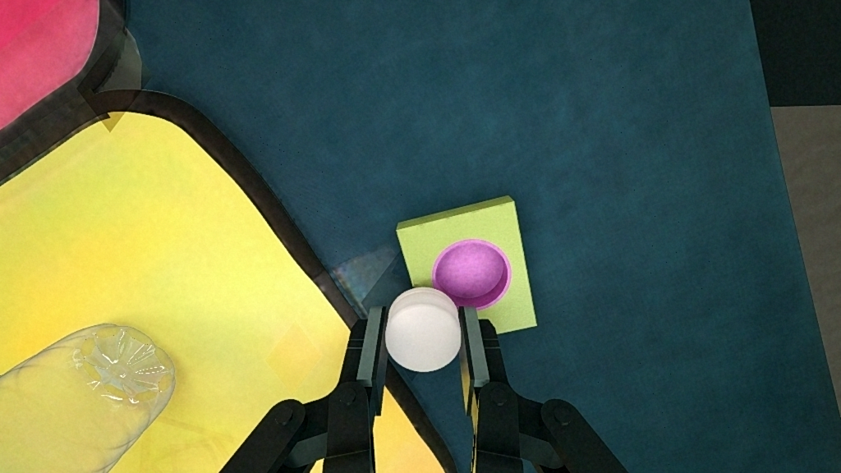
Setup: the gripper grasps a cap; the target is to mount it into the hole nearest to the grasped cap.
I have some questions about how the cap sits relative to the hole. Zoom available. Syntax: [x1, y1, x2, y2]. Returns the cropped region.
[300, 200, 550, 450]
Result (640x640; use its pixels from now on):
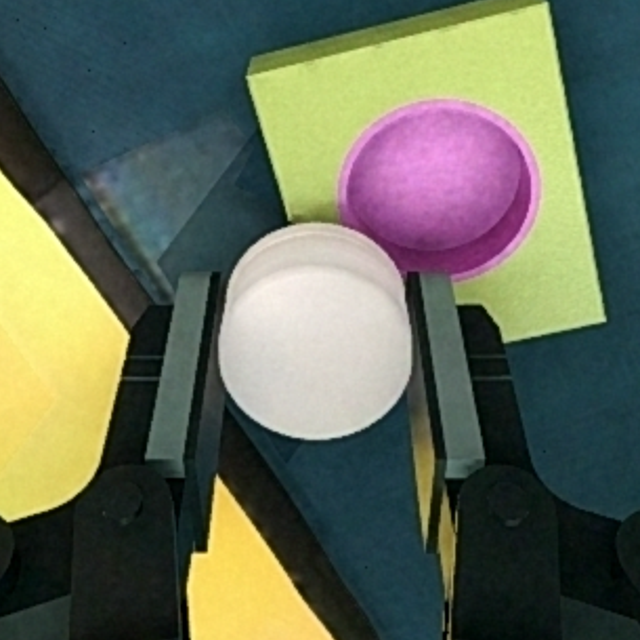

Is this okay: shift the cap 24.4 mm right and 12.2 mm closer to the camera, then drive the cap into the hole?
Not yet. Swing the cap's rear end 3 deg farther from the camera, pivoting on its leading end. Then make that move, and push it straight in.
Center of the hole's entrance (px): [438, 195]
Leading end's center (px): [315, 305]
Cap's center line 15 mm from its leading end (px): [315, 351]
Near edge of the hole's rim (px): [431, 108]
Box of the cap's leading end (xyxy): [226, 222, 405, 383]
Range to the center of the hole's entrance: 17.1 cm
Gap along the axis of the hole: 14.0 mm
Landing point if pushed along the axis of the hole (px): [316, 265]
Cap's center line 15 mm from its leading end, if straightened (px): [314, 356]
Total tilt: 3 deg
